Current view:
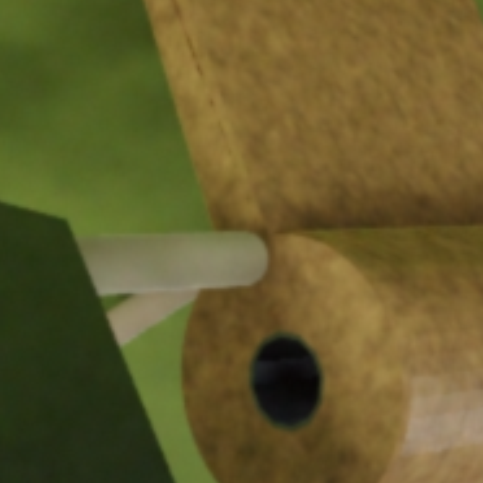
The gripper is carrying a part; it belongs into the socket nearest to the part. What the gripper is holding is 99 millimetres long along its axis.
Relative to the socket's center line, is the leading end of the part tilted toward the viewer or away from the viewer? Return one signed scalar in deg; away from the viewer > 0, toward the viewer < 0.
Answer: 6.4
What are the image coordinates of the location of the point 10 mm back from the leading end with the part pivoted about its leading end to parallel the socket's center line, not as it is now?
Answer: (159, 262)
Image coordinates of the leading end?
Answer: (250, 258)
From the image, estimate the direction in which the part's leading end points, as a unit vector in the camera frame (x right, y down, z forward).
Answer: [0.62, 0.00, 0.78]
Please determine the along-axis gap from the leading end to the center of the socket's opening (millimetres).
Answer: 2
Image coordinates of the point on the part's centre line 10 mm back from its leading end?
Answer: (171, 261)
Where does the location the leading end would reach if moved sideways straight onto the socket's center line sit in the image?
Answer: (271, 383)
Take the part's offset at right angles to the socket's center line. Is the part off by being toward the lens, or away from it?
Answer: Away from the lens, 1 mm.
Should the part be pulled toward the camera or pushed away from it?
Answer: pulled
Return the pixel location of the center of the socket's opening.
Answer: (285, 381)
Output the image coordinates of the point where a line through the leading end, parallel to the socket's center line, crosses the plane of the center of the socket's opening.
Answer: (265, 257)
